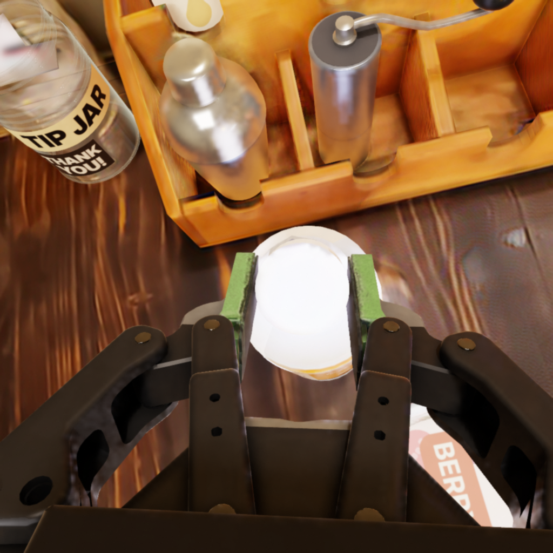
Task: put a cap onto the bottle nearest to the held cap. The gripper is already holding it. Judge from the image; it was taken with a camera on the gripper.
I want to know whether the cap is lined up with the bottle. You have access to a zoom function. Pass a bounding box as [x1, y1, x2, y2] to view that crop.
[220, 230, 390, 400]
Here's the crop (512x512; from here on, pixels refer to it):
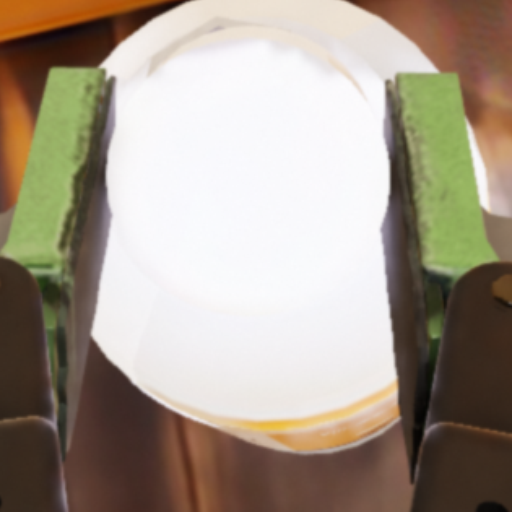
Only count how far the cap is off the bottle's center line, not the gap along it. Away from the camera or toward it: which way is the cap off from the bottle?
toward
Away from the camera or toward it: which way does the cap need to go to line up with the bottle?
away
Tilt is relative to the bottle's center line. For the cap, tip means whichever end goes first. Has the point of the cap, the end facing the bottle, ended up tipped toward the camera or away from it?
Away from it
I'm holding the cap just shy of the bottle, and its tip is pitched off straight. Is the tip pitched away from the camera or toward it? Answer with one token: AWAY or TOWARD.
AWAY
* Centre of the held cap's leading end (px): [251, 152]
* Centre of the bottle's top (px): [231, 109]
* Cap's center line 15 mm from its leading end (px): [247, 174]
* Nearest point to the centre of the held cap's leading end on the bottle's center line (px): [225, 93]
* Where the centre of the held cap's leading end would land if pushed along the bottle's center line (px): [256, 166]
